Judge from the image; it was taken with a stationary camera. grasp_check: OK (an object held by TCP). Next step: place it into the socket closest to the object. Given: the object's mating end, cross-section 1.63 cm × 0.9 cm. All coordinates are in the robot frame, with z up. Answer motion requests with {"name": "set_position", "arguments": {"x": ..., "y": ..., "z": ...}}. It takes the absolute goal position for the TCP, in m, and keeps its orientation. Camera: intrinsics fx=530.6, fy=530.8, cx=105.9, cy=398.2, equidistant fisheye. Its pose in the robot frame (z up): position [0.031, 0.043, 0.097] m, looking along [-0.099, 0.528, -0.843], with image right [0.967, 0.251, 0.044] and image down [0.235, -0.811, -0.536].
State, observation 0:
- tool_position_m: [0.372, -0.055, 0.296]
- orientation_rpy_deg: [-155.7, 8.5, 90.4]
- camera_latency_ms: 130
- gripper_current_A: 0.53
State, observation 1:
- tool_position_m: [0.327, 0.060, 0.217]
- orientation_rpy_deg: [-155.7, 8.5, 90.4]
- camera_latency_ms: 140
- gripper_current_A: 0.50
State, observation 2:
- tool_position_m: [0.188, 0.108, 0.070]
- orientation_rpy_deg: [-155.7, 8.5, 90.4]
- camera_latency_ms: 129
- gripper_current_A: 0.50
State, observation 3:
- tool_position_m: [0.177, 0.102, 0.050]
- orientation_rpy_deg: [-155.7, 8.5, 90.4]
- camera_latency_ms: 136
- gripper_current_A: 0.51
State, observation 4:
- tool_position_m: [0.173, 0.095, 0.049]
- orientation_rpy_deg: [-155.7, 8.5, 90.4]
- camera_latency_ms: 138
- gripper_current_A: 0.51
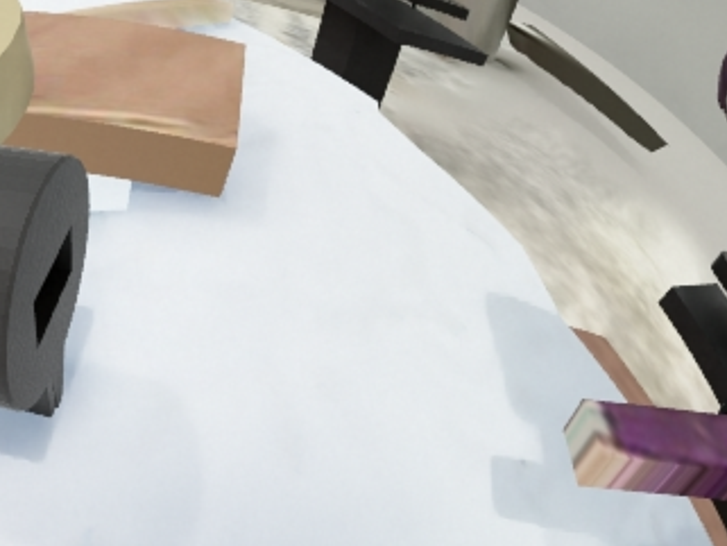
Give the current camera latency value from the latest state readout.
138 ms
